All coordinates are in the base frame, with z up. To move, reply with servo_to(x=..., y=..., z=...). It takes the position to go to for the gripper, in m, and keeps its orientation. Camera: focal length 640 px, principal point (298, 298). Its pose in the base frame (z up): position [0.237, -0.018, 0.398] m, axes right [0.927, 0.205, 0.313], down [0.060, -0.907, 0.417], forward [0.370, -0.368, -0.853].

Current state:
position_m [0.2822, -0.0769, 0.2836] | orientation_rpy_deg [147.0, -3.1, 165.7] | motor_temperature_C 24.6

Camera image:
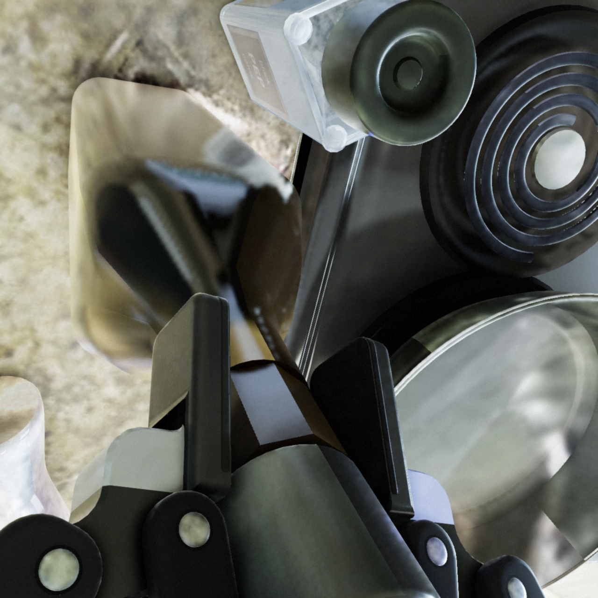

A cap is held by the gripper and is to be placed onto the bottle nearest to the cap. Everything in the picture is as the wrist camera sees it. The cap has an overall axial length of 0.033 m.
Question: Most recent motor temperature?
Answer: 24.6 C
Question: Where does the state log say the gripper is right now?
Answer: [0.2822, -0.0769, 0.2836]
